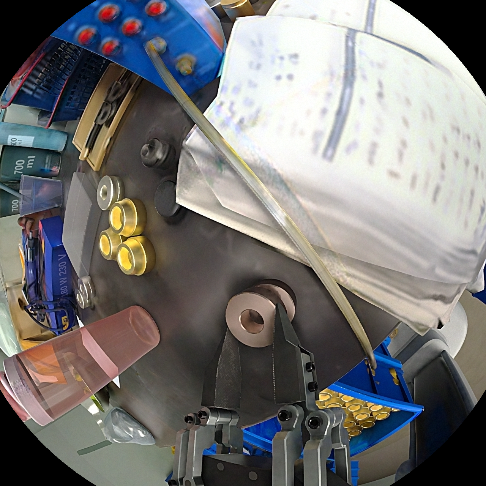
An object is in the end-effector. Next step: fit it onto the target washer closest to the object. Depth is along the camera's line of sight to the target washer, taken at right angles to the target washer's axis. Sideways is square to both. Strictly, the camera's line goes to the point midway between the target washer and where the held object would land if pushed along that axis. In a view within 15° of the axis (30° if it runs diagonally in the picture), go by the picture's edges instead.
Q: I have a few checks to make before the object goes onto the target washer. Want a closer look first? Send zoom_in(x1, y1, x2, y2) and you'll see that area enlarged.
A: zoom_in(210, 240, 320, 350)
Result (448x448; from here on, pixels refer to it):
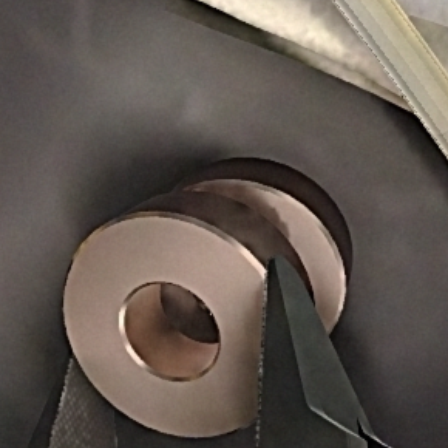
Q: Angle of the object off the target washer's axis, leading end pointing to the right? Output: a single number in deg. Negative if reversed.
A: 8.3
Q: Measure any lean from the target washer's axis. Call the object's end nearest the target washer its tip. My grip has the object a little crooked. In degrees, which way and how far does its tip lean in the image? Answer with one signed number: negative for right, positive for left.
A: -8.3°
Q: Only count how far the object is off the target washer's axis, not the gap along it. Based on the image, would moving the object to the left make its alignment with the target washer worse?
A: Yes
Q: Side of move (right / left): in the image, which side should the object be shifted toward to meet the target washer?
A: Right
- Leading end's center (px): (203, 300)
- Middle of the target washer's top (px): (235, 282)
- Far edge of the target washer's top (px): (189, 358)
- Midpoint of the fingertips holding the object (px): (179, 305)
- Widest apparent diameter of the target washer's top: 218 px
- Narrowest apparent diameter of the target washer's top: 187 px
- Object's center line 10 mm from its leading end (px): (178, 324)
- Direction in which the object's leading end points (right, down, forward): [0.47, -0.06, 0.88]
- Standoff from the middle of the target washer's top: 10.4 mm
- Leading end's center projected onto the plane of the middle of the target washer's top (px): (219, 274)
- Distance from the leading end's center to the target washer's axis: 3.2 mm
